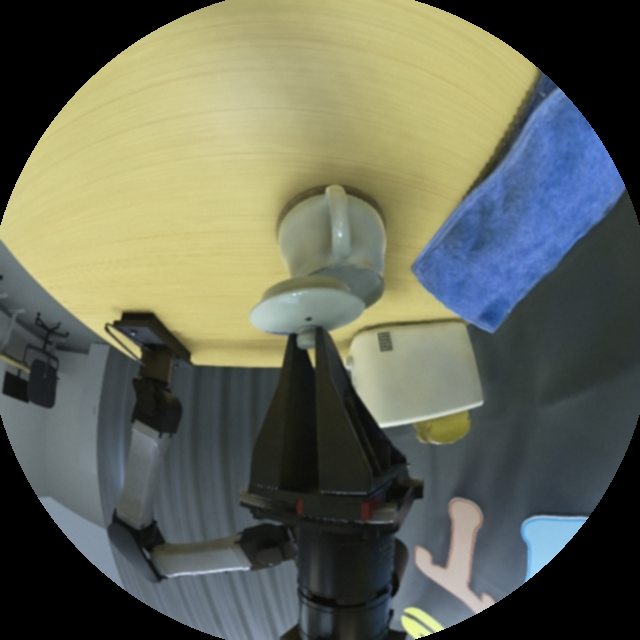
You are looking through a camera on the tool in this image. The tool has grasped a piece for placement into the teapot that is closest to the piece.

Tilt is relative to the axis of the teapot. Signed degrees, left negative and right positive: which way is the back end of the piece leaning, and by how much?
+2.4°
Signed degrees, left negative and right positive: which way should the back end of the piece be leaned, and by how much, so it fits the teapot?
-2.4°
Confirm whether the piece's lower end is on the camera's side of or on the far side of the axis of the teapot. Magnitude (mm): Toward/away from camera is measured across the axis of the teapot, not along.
Camera's side, 20 mm
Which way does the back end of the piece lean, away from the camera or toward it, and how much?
Away from the camera, 6.5 degrees.
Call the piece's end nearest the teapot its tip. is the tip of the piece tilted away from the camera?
no
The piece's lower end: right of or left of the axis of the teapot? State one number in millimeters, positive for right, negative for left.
-21
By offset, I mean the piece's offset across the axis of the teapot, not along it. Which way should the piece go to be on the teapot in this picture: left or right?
right
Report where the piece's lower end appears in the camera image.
(305, 298)
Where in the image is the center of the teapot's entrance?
(339, 295)
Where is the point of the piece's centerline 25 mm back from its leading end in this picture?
(310, 341)
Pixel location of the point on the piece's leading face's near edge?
(299, 275)
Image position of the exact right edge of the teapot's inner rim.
(381, 291)
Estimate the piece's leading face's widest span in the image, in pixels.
90 px
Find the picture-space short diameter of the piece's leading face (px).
41 px
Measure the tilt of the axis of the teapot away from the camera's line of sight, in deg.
57.6°
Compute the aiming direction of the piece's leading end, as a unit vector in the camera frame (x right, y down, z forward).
[-0.12, -0.93, 0.35]
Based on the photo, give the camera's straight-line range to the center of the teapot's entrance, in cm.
15.5 cm
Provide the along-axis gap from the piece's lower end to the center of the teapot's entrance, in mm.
13 mm
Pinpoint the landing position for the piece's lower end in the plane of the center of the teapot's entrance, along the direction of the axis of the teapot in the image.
(304, 279)
